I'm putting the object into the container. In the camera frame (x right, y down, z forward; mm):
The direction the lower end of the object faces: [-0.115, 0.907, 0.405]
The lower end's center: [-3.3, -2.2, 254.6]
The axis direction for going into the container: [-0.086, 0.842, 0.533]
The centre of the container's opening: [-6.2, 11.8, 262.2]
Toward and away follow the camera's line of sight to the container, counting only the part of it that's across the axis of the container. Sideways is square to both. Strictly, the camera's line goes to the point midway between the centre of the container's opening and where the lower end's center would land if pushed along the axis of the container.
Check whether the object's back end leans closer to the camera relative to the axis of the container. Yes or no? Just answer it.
No
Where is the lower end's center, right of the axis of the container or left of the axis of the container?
Right
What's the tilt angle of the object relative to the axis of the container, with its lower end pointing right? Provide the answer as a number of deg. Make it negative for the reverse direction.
-1
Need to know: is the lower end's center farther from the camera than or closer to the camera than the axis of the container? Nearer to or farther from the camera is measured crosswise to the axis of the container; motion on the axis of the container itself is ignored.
Farther
